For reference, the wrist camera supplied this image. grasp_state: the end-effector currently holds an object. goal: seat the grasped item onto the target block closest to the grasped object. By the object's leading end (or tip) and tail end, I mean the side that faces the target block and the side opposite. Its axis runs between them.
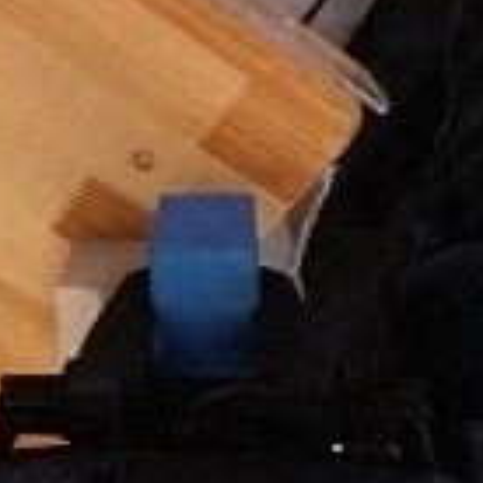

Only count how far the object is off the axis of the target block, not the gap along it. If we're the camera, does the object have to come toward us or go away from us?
away from us

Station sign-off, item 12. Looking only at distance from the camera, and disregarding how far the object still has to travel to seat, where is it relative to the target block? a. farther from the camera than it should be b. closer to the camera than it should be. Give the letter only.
b

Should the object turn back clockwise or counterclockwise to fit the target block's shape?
clockwise

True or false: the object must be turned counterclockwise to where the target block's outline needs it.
False

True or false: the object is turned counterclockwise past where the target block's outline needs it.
True

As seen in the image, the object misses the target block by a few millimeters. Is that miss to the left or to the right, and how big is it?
To the right, 31.9 mm

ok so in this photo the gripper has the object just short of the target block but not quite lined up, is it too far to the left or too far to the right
too far to the right
